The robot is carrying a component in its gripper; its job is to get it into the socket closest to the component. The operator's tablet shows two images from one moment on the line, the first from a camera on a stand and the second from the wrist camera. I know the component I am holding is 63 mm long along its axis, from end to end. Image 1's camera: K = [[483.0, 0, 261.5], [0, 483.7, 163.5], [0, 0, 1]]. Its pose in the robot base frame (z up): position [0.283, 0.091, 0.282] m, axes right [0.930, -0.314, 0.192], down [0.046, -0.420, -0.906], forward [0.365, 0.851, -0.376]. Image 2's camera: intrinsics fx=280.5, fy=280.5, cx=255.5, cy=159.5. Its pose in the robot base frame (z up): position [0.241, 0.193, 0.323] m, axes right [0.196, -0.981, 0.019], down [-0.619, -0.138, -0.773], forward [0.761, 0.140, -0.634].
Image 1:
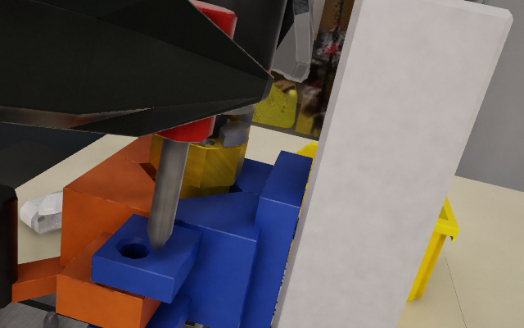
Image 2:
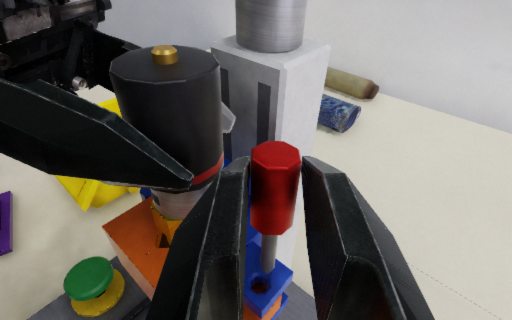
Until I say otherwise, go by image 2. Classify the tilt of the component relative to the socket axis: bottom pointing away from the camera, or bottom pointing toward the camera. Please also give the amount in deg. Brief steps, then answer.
Bottom at (266, 271)
50 mm back along its center line: (273, 185)
If it were straight, that would be at (273, 190)
The difference has a component of 5.5 px away from the camera
At about 2.18 px/mm, that's 5.5 / 2.18 = 2.5 mm
Its tail end leans asin(2.5 / 50) = 3° that way, so its bottom points toward the camera
Answer: 3° toward
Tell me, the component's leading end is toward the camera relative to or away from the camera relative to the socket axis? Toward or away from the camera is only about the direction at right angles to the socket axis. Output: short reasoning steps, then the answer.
Image 2: bottom at (266, 271), socket at (259, 283)
Image 1: bottom at (156, 248), socket at (135, 247)
Let g be the gap along the axis, d the offset away from image 2's camera, and s the offset to the right in image 2
s ≈ 2.7 mm
In image 2 it looks 4.8 mm out along the axis: 0.45 g + 0.89 d - 0.02 s = 4.8
In image 1 it looks 0.2 mm out along the axis: 0.83 g + 0.14 d - 0.54 s = 0.2
Solving: g = 1.2 mm, d = 4.9 mm
Answer: Away
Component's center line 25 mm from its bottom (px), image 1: (172, 162)
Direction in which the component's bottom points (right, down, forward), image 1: [-0.24, 0.91, 0.35]
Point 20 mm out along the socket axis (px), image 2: (260, 257)
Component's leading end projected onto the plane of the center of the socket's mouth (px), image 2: (266, 273)
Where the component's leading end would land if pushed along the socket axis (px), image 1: (155, 251)
